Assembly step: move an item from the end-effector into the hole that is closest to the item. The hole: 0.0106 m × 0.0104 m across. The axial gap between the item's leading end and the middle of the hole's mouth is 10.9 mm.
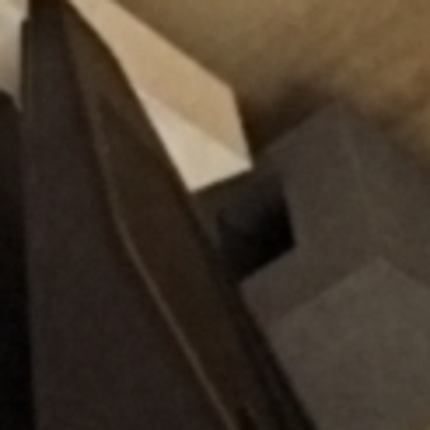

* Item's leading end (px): [204, 141]
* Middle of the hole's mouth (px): [253, 228]
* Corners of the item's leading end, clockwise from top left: [158, 116], [231, 87], [253, 168], [177, 198]
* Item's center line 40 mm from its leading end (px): [27, 25]
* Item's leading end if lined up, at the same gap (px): [190, 188]
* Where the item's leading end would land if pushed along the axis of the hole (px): [267, 183]
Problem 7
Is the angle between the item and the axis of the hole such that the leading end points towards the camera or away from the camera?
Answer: Away
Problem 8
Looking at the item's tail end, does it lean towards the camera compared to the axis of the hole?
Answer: Yes
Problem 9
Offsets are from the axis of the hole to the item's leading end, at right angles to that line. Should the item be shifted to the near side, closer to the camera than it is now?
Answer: Yes
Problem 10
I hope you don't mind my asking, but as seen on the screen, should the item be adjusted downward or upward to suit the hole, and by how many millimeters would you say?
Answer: Downward, 5.3 mm
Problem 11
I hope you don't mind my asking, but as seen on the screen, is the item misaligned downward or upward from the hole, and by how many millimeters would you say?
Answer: Upward, 5.3 mm
